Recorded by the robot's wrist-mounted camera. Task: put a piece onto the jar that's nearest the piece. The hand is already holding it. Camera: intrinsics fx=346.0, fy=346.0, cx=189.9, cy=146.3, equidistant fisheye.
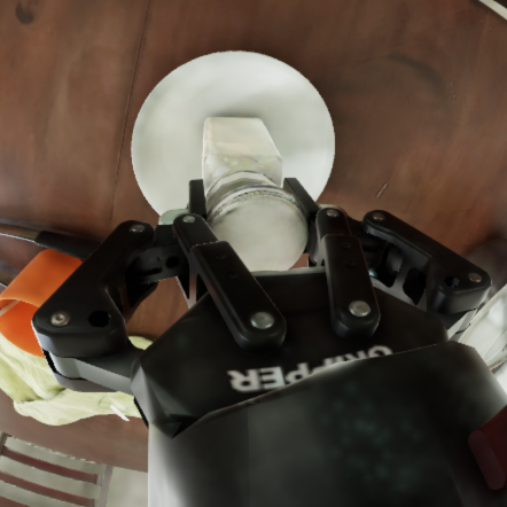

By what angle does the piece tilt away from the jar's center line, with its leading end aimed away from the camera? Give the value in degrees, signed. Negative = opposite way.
1
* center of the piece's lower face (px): [254, 230]
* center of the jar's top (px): [245, 214]
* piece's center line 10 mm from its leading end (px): [258, 243]
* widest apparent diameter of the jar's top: 80 px
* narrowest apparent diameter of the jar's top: 68 px
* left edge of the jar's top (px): [205, 221]
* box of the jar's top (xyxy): [204, 177, 284, 246]
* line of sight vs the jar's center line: 32°
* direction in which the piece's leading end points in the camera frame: [0.00, -0.32, 0.95]
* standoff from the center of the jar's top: 17.4 mm
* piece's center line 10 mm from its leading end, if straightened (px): [256, 244]
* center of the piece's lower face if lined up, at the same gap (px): [248, 235]
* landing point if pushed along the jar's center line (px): [250, 209]
